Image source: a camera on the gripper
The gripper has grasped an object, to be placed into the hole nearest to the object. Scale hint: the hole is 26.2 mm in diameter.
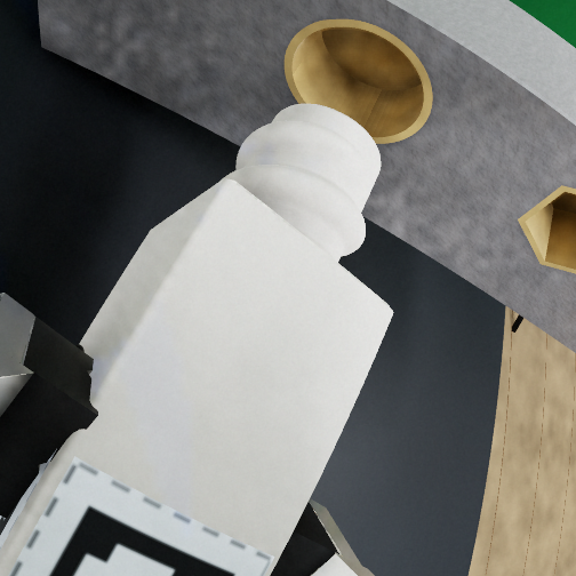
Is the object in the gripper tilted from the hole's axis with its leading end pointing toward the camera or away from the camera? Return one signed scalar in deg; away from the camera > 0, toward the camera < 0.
-4

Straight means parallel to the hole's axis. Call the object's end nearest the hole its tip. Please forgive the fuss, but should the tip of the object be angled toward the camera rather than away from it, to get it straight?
No
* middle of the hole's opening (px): (356, 85)
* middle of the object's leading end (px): (326, 146)
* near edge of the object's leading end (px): (344, 112)
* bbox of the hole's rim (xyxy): [292, 27, 423, 137]
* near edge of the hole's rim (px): (381, 36)
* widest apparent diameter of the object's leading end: 117 px
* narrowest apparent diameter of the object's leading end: 70 px
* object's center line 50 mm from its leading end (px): (182, 411)
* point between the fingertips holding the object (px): (148, 463)
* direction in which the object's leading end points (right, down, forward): [0.46, -0.82, 0.33]
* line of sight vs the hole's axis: 42 deg
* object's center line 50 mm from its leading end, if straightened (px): (184, 408)
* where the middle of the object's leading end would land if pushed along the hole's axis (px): (357, 87)
